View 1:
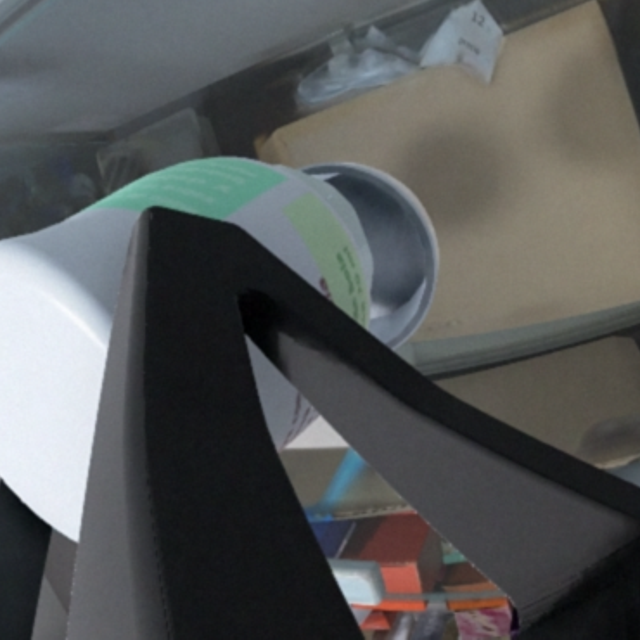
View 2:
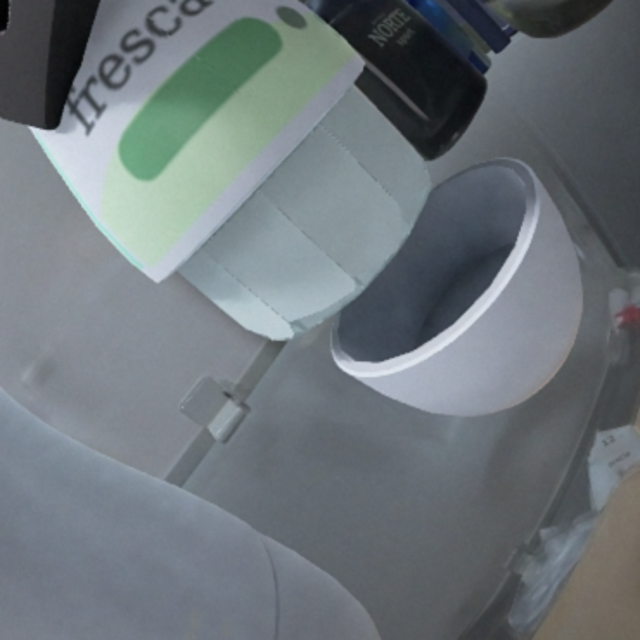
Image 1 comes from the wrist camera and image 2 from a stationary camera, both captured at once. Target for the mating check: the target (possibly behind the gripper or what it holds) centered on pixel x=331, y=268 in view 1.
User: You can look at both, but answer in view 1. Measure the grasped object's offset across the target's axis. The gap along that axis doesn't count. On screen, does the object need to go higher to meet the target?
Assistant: No

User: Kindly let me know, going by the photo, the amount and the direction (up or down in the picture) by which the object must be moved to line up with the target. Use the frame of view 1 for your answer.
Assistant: Down, 4.3 mm

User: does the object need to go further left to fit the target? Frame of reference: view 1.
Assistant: no

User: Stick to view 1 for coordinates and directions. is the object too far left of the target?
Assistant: yes

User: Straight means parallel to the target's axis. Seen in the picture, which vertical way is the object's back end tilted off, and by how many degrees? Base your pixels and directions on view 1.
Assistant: Down, 2.9°

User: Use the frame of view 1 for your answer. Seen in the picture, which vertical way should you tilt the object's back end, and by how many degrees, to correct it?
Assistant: Up, 2.9°

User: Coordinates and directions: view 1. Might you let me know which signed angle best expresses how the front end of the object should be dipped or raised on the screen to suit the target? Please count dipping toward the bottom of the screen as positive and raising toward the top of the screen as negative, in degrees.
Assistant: +2.9°

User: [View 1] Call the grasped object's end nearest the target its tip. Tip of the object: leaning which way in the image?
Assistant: Left
